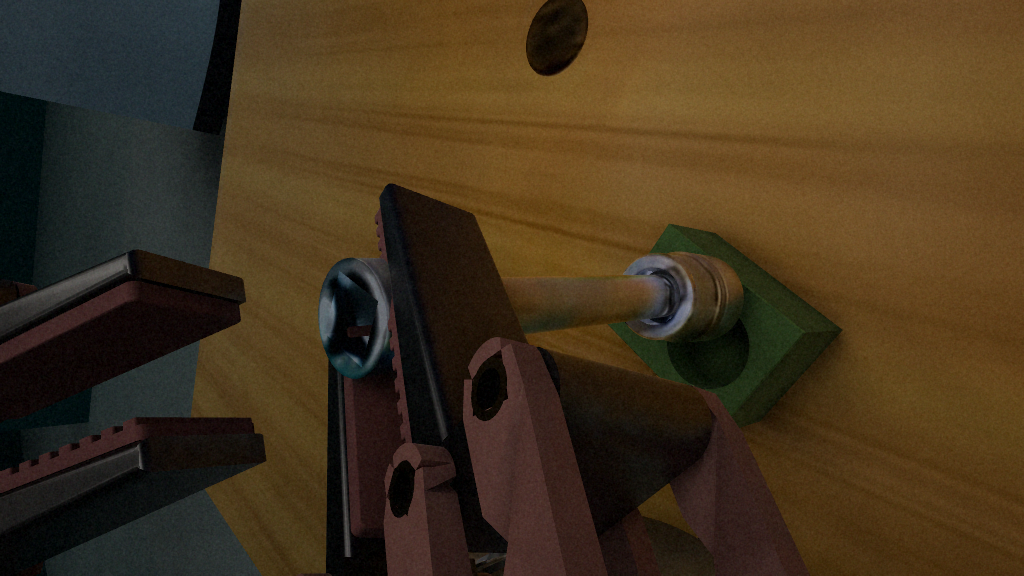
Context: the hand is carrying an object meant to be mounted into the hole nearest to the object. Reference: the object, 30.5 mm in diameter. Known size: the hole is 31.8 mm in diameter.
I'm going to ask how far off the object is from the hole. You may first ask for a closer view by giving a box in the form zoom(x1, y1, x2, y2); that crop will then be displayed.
zoom(430, 60, 810, 440)
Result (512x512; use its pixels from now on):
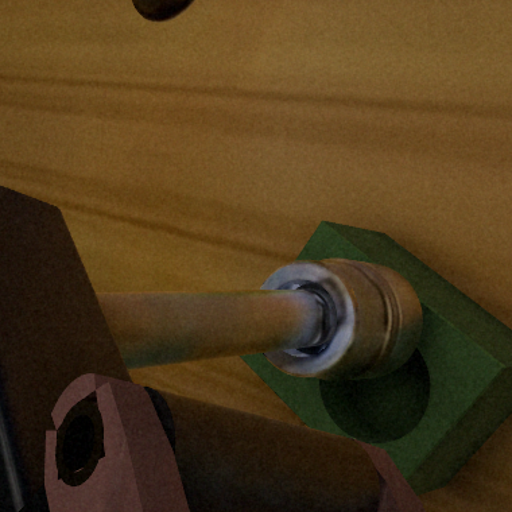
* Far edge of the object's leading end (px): (314, 323)
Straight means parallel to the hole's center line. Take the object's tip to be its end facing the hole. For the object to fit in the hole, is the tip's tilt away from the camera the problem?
Yes
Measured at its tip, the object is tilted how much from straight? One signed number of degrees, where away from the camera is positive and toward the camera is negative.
+3°
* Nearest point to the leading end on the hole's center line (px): (365, 384)
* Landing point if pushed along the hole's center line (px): (373, 320)
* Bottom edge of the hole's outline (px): (374, 443)
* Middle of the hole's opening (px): (371, 383)
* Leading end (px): (366, 320)
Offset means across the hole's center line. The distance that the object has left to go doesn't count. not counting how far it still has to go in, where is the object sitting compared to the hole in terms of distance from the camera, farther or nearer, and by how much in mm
nearer, 1 mm
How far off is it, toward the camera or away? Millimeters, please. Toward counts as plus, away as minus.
+1 mm
